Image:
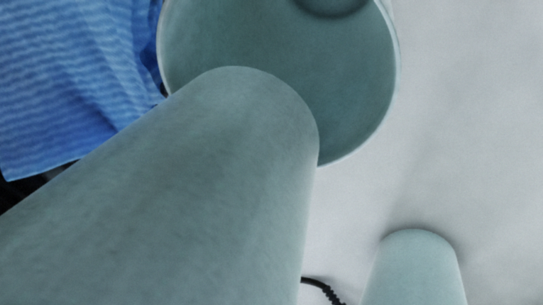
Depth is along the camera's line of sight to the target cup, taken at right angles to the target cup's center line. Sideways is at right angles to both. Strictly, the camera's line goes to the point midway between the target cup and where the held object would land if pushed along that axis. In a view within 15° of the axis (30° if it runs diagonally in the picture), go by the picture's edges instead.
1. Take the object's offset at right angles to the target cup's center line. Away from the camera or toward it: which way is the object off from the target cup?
away
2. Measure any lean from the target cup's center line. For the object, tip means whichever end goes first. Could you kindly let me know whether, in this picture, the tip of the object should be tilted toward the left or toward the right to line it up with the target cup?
The tip should be tilted toward the left.
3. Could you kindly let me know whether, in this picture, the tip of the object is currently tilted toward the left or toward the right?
The tip is tilted toward the right.
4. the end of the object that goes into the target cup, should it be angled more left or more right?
left
